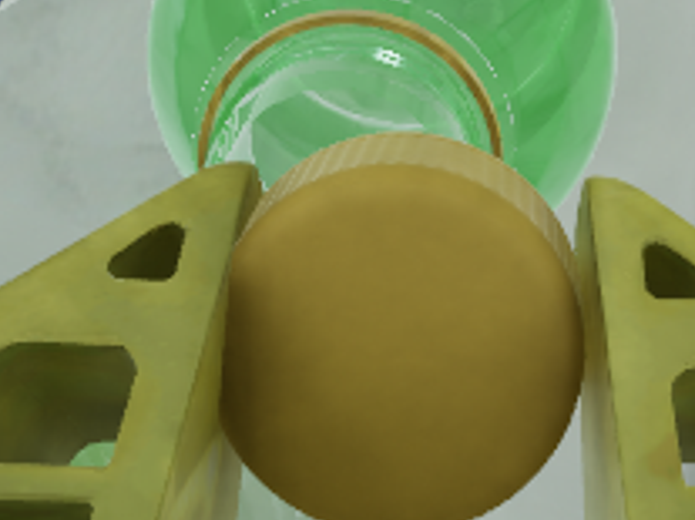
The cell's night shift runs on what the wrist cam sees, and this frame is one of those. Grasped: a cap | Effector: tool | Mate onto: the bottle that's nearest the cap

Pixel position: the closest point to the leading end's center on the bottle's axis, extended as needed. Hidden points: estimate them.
(322, 252)
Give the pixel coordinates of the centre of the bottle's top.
(337, 203)
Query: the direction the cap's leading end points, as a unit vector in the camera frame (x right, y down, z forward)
[0.00, -0.09, 1.00]
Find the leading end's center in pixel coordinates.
(402, 307)
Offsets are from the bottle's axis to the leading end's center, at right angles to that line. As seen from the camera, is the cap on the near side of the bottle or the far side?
far
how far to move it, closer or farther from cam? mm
closer, 3.3 mm
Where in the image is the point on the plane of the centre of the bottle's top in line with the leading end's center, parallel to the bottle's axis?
(411, 255)
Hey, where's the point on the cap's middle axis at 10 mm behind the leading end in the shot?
(395, 345)
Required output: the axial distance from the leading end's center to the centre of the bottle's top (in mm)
12.2 mm
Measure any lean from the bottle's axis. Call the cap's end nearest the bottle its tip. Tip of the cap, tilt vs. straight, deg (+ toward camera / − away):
-6°
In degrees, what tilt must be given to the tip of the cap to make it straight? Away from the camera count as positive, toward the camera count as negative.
-6°
